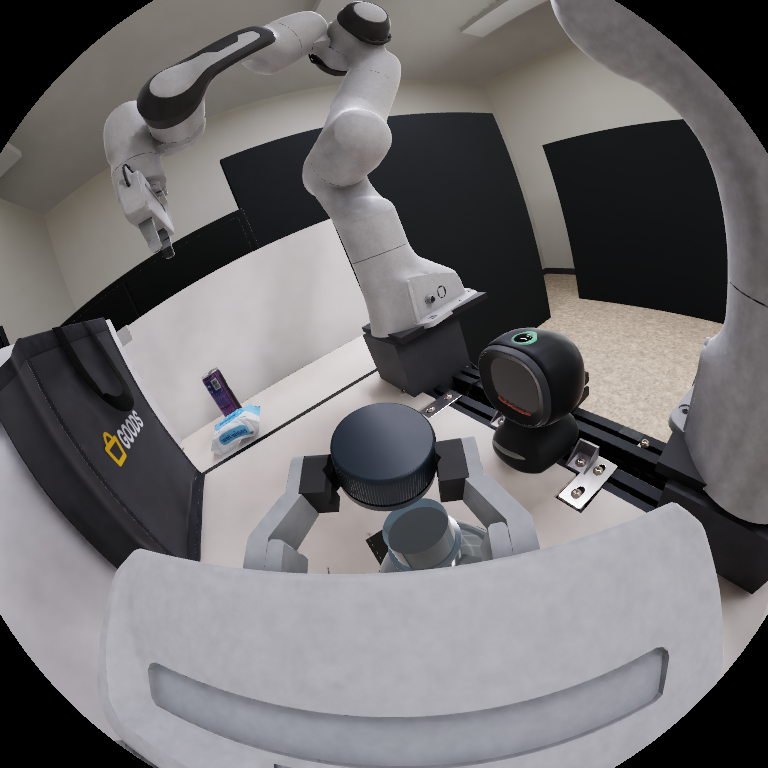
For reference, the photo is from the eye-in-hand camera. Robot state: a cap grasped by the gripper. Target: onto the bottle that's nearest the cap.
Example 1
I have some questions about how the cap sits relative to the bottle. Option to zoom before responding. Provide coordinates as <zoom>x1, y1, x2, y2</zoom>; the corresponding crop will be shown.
<zoom>250, 390, 480, 620</zoom>
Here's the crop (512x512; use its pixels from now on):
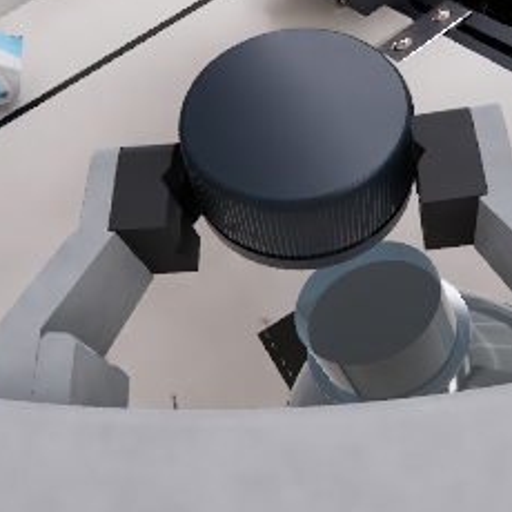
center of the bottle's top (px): [366, 299]
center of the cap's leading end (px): [304, 174]
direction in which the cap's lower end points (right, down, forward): [0.09, 0.78, 0.62]
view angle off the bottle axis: 38.1°
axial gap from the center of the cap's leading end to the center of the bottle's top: 38.6 mm
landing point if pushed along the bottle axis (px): [367, 292]
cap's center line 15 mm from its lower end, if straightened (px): [272, 113]

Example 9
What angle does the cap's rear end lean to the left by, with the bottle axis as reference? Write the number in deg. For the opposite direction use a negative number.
-10.7

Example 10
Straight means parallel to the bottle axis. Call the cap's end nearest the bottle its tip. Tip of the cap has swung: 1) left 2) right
1

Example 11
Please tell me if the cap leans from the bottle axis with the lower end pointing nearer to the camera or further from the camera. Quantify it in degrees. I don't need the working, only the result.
further, 15.4°

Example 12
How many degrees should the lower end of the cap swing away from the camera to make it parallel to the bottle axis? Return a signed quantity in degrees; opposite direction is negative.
-15.4

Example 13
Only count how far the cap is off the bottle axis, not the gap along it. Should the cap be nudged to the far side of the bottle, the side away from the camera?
No

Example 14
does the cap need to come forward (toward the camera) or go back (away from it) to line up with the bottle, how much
forward, 1.6 mm
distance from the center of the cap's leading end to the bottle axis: 1.8 mm
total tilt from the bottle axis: 18.7°
